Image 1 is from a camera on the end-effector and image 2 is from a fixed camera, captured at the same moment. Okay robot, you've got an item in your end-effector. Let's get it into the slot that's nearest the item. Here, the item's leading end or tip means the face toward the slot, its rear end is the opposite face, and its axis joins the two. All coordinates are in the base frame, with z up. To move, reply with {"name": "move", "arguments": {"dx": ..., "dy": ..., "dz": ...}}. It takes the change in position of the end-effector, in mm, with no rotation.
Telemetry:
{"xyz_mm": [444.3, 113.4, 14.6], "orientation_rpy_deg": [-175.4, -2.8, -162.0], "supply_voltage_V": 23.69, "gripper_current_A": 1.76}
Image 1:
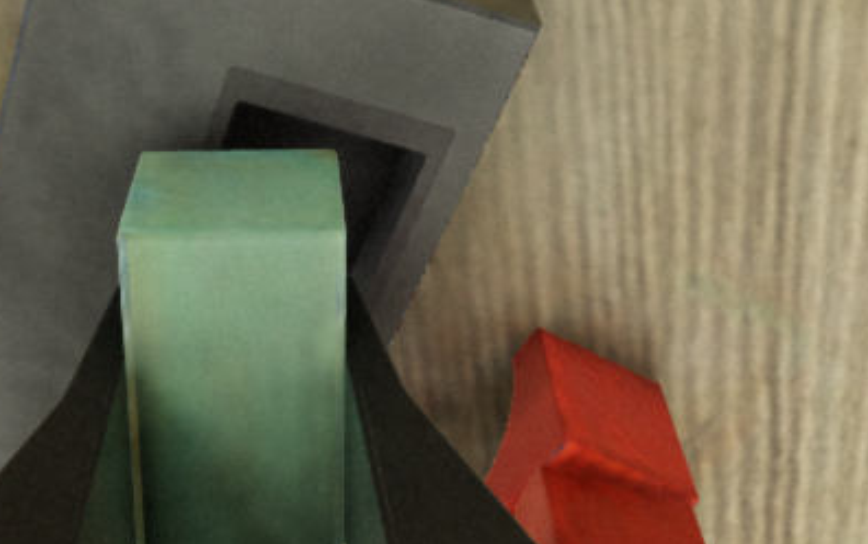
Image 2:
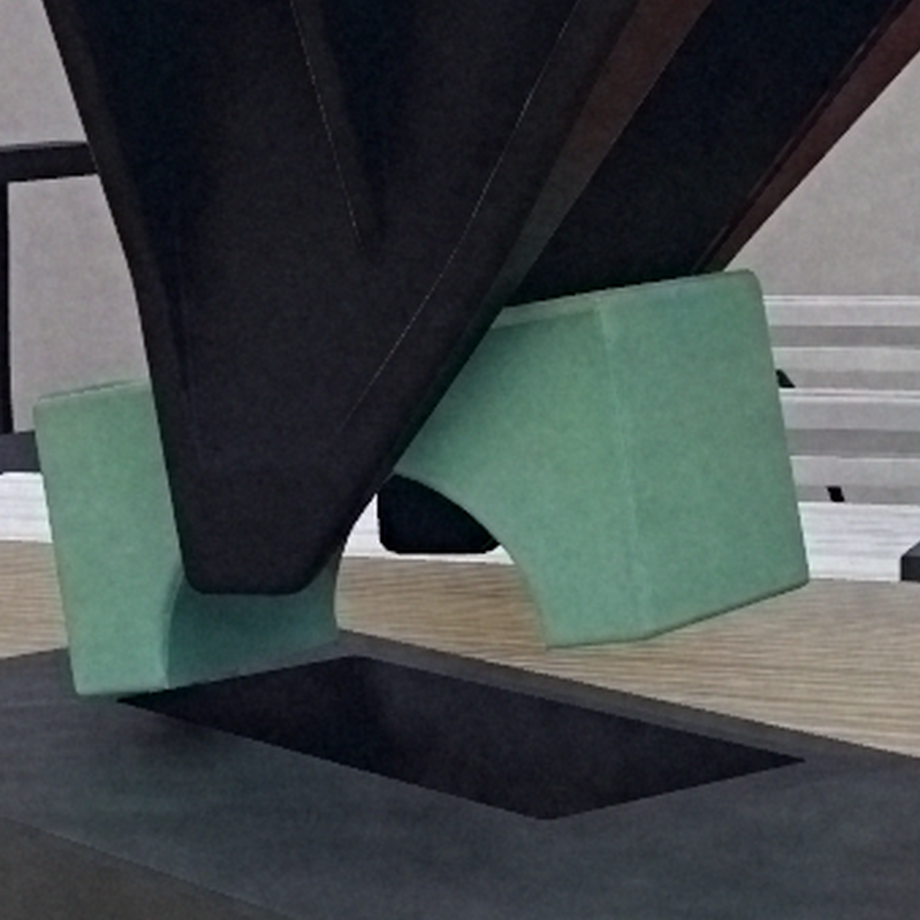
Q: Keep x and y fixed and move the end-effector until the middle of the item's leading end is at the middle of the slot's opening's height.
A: {"name": "move", "arguments": {"dx": 0.0, "dy": 0.0, "dz": -9.0}}

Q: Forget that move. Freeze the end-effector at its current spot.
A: {"name": "move", "arguments": {"dx": 0.0, "dy": 0.0, "dz": 0.0}}
